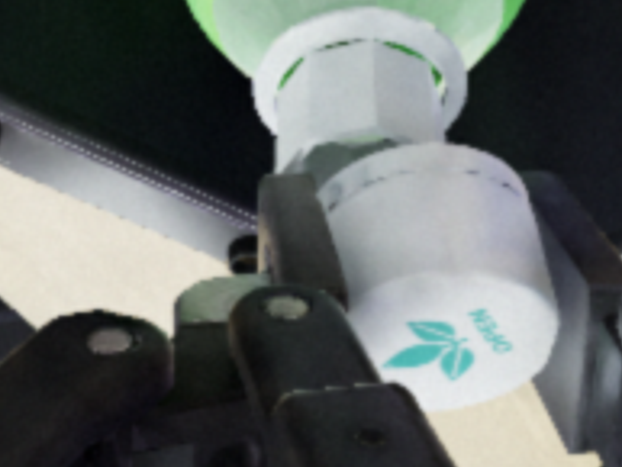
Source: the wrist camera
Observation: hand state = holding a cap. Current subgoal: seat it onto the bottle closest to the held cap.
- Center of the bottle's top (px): (362, 185)
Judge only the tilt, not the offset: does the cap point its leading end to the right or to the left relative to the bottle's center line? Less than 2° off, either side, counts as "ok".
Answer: Left
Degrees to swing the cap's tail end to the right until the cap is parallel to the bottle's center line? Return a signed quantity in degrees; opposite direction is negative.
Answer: -5
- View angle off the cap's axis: 50°
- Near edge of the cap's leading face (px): (411, 142)
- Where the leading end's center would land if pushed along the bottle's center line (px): (410, 168)
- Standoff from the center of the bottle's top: 0.9 cm
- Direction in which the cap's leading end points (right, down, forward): [-0.02, -0.71, 0.70]
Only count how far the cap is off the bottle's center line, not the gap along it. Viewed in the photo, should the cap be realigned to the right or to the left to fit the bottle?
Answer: Left
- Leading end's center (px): (414, 219)
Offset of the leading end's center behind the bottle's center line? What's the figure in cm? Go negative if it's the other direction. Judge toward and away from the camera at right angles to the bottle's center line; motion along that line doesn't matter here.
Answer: -0.3
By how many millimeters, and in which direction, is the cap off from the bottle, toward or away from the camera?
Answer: 3 mm toward the camera
